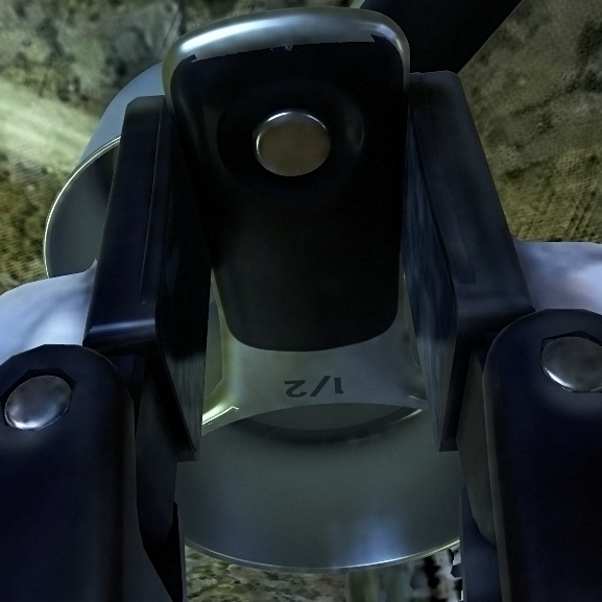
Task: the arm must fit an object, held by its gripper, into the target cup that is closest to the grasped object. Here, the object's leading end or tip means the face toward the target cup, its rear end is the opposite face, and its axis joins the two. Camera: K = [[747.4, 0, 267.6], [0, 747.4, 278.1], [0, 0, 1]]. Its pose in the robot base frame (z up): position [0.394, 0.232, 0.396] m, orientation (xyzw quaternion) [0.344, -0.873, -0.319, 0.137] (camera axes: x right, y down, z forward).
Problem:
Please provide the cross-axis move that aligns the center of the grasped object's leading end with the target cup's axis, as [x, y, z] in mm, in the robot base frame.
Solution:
[21.5, 10.1, 0.0]

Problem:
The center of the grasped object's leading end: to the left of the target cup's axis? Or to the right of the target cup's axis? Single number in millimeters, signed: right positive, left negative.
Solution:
22.4

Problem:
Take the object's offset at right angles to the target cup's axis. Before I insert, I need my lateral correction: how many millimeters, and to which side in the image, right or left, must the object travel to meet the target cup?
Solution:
22.4 mm, left
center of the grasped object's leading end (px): [320, 362]
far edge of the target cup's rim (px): [232, 387]

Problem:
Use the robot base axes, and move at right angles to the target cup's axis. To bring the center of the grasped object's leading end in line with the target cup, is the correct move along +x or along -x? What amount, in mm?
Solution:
+x, 21.5 mm
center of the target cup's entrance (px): [223, 273]

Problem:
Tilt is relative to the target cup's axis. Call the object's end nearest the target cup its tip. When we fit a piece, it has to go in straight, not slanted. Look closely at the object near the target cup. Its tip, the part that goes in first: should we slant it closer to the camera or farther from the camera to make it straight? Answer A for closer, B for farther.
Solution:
B

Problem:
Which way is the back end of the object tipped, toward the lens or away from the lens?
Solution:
Away from the lens
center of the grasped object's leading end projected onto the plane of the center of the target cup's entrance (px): [313, 295]
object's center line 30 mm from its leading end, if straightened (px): [331, 473]
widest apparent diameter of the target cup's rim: 344 px
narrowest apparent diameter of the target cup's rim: 264 px

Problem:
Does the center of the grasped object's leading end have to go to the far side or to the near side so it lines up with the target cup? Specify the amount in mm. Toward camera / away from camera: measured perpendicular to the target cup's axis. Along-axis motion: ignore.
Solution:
near side, 8.0 mm

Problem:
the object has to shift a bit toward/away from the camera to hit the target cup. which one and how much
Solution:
toward, 8.0 mm
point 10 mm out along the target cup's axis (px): [222, 301]

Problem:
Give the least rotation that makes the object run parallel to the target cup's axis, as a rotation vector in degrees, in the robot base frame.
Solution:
[5, 4, 0]
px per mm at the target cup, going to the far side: 3.1
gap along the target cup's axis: 22.9 mm

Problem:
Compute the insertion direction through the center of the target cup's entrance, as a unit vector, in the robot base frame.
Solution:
[0.00, 0.00, -1.00]
